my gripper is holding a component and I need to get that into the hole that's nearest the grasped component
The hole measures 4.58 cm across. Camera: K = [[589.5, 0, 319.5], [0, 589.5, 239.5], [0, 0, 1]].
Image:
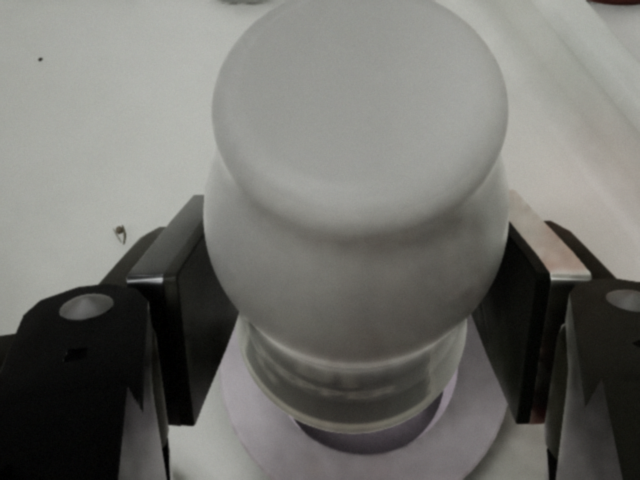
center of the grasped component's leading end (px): (350, 314)
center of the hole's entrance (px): (362, 354)
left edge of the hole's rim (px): (269, 355)
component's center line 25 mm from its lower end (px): (352, 266)
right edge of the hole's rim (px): (457, 353)
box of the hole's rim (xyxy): [269, 265, 458, 454]
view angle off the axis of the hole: 11 degrees
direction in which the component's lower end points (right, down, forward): [0.03, 0.42, 0.91]
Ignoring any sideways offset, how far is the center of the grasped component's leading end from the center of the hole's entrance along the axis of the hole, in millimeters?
Unclear from nearly end-on: about 18 to 33 mm. A look from the side would settle it.
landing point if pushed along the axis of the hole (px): (350, 346)
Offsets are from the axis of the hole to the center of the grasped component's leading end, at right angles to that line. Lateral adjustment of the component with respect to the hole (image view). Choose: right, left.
Right
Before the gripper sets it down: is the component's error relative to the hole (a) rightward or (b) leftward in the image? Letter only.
b
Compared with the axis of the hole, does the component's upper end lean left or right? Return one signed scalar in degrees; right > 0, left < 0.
1
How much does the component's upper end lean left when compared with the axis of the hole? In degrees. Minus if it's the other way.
-1
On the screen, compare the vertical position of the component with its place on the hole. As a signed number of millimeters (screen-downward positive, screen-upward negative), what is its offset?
-2 mm
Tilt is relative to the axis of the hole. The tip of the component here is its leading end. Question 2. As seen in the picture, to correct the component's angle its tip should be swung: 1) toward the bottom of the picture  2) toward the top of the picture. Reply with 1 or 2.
2
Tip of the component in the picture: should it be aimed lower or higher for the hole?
higher
